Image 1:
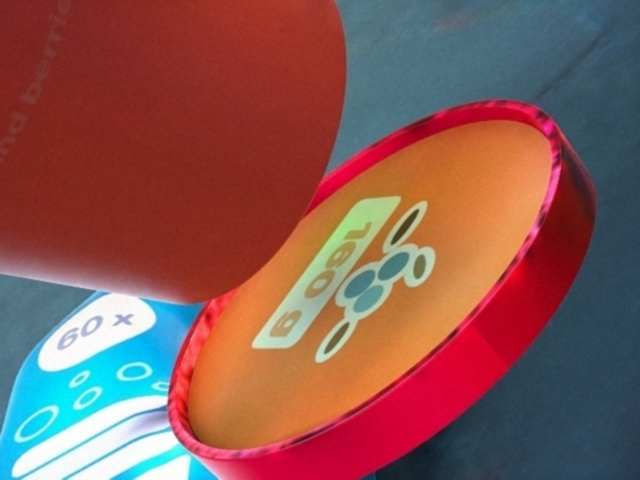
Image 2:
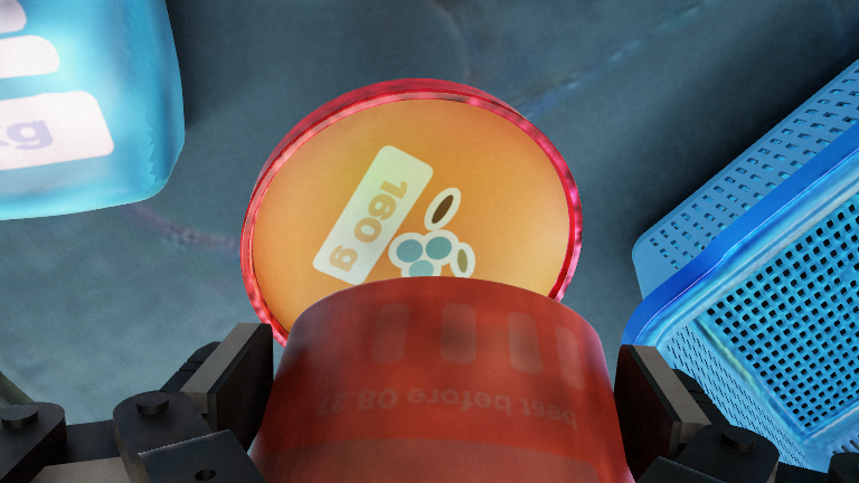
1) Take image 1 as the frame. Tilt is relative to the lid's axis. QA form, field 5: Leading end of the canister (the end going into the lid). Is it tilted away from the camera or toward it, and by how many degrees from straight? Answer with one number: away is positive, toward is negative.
17°
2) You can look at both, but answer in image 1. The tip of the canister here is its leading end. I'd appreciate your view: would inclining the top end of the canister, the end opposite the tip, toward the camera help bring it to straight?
No
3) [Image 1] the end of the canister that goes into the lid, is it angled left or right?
right
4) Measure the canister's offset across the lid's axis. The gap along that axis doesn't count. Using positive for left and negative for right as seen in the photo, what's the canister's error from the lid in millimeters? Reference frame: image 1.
+1 mm
